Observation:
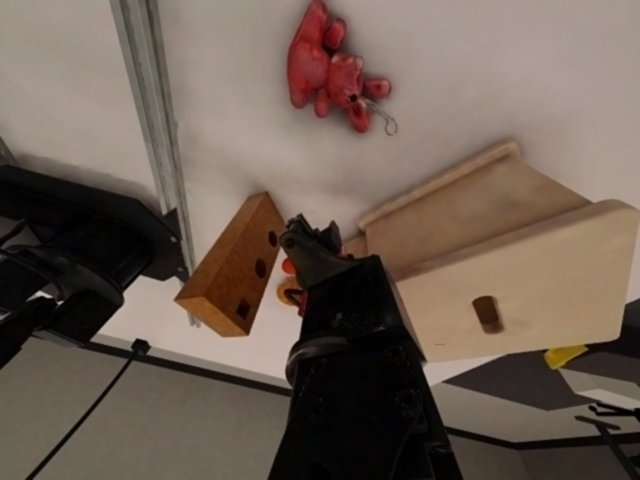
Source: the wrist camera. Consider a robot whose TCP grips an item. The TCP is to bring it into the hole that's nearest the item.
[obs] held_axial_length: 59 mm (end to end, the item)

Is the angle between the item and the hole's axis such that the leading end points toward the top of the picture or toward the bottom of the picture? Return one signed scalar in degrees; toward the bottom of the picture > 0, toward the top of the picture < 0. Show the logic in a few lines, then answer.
Leading end at [282, 268]
50 mm back along its center line: [332, 251]
If it were straight, that would be at [335, 260]
The difference has a component of 9.1 px toward the top of the picture
At about 1.17 px/mm, that's 9.1 / 1.17 = 7.8 mm
Its rear end leans asin(7.8 / 50) = 9° that way, so its leading end points toward the bottom of the picture
=> +9

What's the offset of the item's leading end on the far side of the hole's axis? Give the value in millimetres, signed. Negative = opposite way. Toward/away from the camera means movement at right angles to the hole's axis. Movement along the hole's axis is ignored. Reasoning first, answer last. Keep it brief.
Leading end at [282, 268], hole at [260, 268]
Gap along the axis ≈ 24.7 mm
Pushed straight in, it lands at [259, 271]
Its miss has a component of 1.4 px to the near side
Scale that way ≈ 0.6 px/mm
Offset = 1.4 / 0.6 = 2.3 mm
=> -2.3

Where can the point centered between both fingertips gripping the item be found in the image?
[332, 247]

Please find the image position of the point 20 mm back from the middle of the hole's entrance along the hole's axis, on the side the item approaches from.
[279, 265]

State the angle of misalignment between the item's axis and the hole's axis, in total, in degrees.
9
